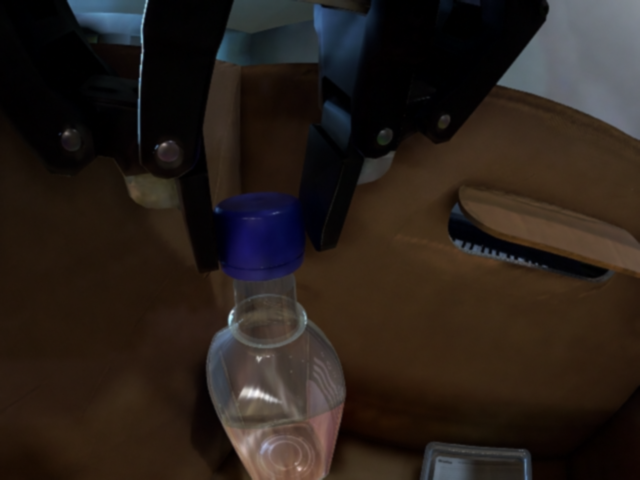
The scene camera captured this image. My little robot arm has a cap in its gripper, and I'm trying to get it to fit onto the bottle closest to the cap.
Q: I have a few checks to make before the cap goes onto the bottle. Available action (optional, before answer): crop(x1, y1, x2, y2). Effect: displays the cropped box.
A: crop(180, 120, 370, 310)
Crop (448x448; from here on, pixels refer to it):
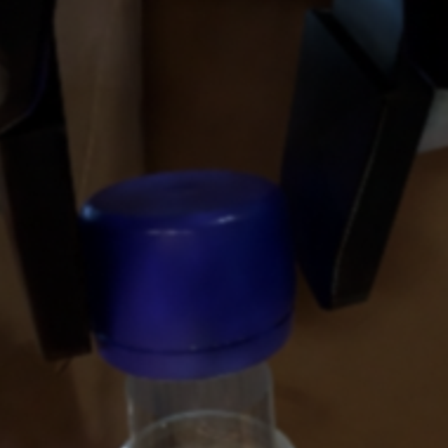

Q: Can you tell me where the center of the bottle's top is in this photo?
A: (198, 377)

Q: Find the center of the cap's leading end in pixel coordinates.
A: (193, 332)

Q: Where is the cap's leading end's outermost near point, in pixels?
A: (197, 383)

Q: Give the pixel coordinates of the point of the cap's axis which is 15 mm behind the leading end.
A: (184, 236)

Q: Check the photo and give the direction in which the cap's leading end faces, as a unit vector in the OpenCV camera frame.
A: [0.01, 0.92, 0.38]

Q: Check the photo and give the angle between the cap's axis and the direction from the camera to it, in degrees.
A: 64

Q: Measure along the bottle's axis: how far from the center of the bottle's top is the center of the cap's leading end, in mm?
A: 8.2 mm

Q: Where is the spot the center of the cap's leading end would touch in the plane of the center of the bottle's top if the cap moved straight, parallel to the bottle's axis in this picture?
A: (197, 378)

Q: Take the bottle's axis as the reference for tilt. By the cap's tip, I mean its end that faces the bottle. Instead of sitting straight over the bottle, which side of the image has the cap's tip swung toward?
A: Right

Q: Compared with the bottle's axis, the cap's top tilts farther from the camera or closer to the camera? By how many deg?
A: 3 degrees farther

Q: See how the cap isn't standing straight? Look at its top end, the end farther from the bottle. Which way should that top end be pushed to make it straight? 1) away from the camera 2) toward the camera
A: 2
